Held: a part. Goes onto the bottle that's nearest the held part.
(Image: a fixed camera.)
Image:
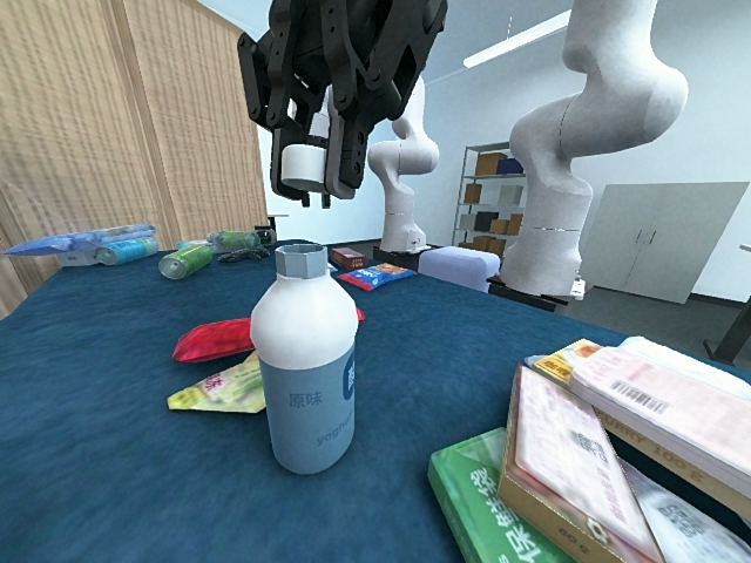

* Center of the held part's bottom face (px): (312, 187)
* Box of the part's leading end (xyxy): [281, 178, 341, 193]
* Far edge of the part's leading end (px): (311, 192)
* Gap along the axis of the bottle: 35.5 mm
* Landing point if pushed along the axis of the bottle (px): (315, 244)
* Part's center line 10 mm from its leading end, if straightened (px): (311, 169)
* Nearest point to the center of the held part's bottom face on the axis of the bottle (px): (297, 185)
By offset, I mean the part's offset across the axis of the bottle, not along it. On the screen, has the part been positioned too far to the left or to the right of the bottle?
It has been positioned too far to the right.
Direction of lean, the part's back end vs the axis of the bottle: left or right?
Right
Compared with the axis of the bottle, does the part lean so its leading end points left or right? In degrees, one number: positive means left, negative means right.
6.8
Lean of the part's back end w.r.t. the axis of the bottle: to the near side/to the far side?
Far side
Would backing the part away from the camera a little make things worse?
Yes
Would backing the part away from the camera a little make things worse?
Yes
